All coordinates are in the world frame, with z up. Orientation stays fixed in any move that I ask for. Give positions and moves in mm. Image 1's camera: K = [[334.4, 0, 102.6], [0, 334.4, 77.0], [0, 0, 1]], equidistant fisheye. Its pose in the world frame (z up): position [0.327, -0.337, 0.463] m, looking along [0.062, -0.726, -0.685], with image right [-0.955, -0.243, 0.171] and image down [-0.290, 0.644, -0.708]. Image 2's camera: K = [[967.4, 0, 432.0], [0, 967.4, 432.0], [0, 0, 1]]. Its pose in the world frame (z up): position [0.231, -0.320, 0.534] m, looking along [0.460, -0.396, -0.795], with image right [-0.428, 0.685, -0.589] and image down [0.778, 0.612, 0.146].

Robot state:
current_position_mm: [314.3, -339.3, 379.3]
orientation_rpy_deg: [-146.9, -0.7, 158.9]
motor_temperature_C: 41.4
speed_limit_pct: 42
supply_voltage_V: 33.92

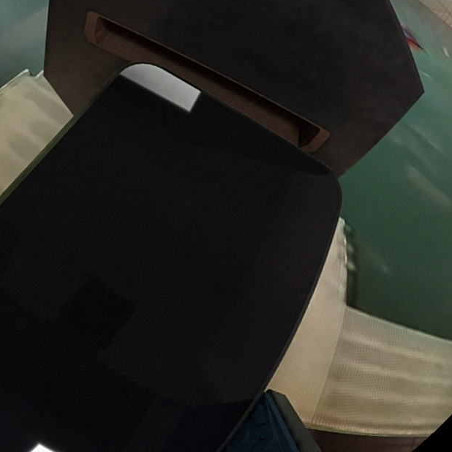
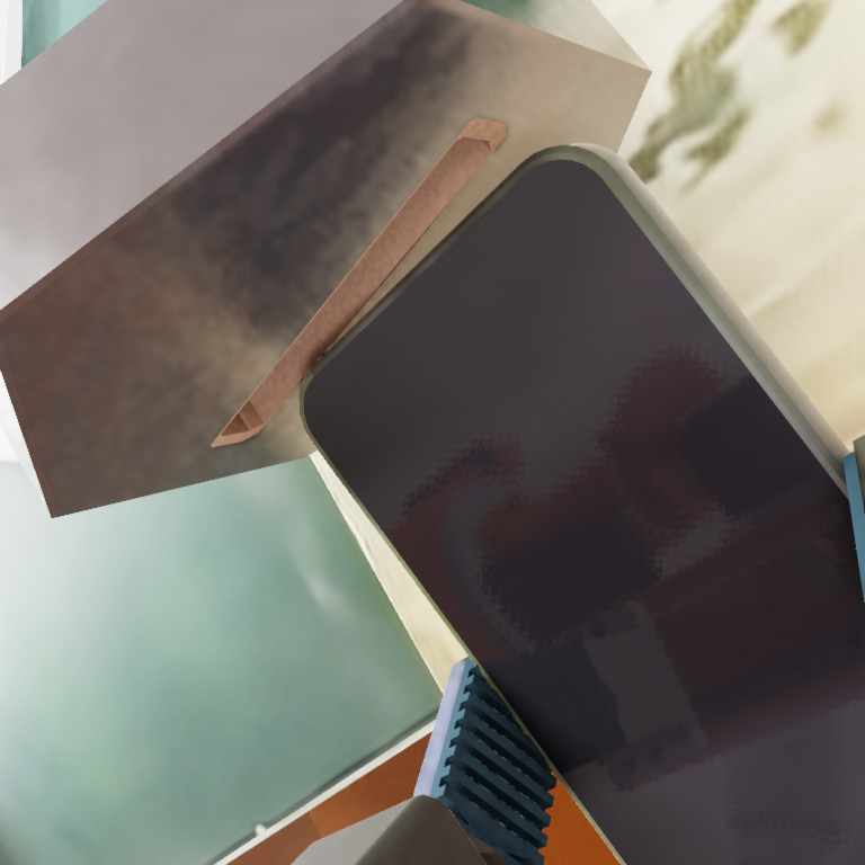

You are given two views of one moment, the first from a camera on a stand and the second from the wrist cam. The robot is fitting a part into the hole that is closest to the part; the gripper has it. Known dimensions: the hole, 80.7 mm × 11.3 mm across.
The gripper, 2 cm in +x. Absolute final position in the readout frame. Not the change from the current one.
[334.3, -339.3, 379.3]
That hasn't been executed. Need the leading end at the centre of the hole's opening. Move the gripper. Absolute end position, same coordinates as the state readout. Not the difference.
[327.6, -348.9, 381.4]
